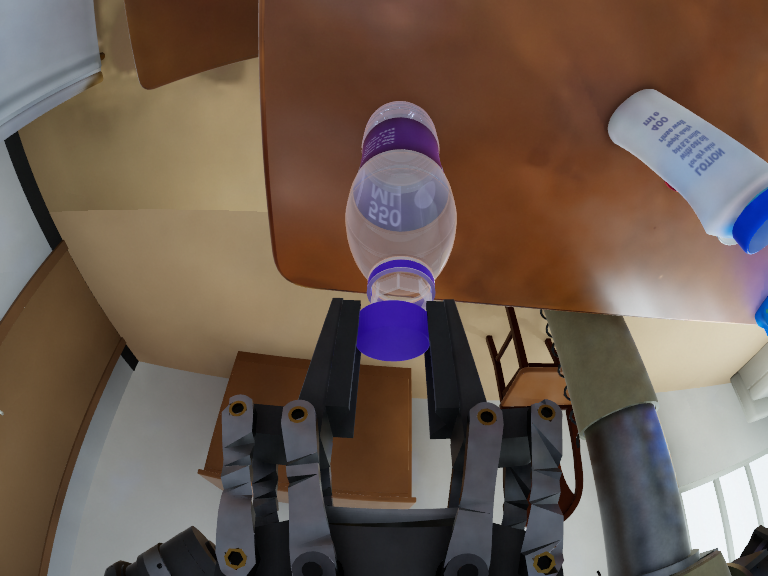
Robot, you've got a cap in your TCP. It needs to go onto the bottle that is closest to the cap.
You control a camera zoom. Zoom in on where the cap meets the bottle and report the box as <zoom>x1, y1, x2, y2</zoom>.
<zoom>310, 250, 440, 380</zoom>
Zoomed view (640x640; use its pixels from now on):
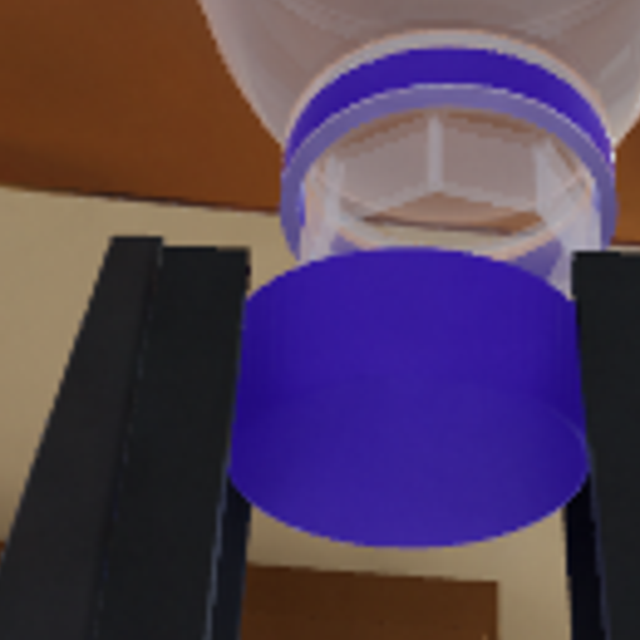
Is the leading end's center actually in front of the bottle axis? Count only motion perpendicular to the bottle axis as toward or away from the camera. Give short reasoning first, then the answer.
Leading end at (408, 354), bottle at (448, 288)
Gap along the axis ≈ 4.7 mm
Pushed straight on, it lands at (409, 314)
Its miss has a component of 26.4 px away from the viewer
Scale that way ≈ 7.33 px/mm
Offset = 26.4 / 7.33 = 3.6 mm
Answer: no
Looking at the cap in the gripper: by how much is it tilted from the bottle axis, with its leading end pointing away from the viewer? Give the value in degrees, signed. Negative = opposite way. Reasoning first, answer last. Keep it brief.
If it were straight, the cap would be seen about 51° from end-on
It's seen about 57° from end-on
Its back end leans 57 - 51 = 6° away from the viewer, so its leading end points toward the viewer
Answer: -6
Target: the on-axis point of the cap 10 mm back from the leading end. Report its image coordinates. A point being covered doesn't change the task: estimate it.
(407, 452)
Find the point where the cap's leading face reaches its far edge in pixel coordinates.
(408, 446)
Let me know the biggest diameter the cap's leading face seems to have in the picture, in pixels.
369
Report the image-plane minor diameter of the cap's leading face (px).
201
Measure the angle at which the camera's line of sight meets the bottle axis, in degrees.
49
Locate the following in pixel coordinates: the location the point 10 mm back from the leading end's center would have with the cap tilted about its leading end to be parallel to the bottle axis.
(406, 445)
